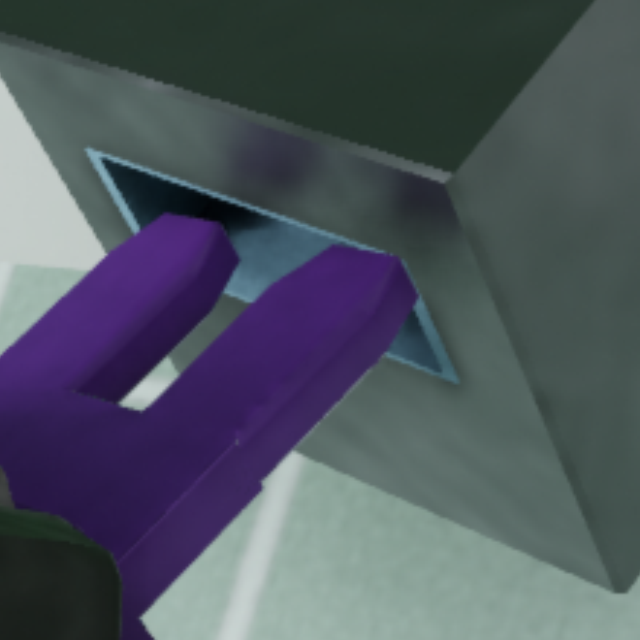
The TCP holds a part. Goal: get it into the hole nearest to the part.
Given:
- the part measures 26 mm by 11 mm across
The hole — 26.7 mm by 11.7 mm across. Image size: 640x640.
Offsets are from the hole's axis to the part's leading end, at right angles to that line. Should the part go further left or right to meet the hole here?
left

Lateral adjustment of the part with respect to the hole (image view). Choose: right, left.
Left

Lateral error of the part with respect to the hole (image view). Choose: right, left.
Right

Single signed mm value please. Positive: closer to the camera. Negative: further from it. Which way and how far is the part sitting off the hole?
9.7

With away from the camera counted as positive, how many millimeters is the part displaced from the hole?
-9.7 mm

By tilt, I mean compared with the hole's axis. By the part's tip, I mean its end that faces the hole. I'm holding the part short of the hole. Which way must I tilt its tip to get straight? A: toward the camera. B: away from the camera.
A

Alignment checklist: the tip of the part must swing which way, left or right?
left

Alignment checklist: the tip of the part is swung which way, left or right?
right

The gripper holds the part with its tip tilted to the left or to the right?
The tip is tilted to the right.

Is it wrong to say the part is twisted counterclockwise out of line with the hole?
No

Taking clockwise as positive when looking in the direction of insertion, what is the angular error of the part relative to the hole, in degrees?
-12°
